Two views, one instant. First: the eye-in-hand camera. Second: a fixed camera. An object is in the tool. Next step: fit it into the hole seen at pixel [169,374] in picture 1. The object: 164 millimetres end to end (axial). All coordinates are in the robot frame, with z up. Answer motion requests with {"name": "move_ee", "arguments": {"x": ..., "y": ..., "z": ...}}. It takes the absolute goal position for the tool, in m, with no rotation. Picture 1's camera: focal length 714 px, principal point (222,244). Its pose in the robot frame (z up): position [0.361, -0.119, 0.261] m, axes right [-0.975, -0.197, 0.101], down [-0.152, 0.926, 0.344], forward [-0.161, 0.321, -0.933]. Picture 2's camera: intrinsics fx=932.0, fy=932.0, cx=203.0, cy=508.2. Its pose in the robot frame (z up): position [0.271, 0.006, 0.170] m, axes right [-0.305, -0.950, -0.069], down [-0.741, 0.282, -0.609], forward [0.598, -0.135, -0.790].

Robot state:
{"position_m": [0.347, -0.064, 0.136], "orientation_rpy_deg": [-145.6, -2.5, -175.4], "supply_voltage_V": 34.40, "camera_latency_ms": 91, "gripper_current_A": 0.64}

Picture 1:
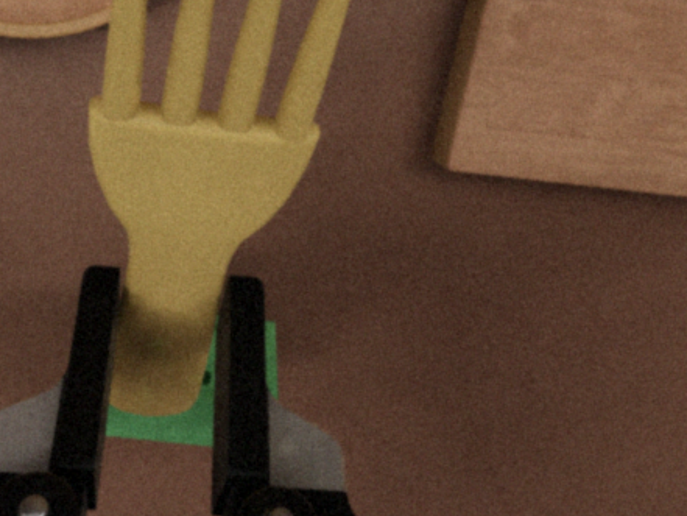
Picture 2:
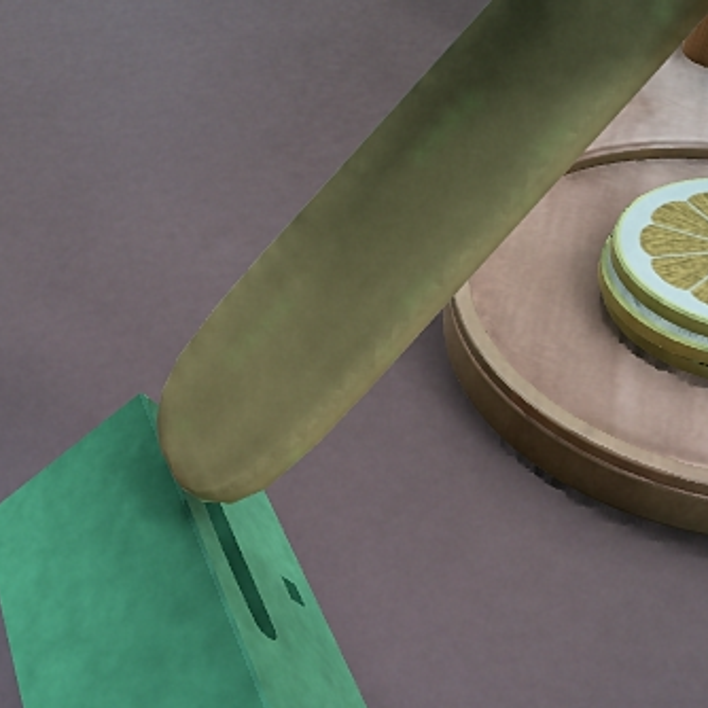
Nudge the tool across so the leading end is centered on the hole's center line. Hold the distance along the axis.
{"name": "move_ee", "arguments": {"x": 0.341, "y": -0.071, "z": 0.125}}
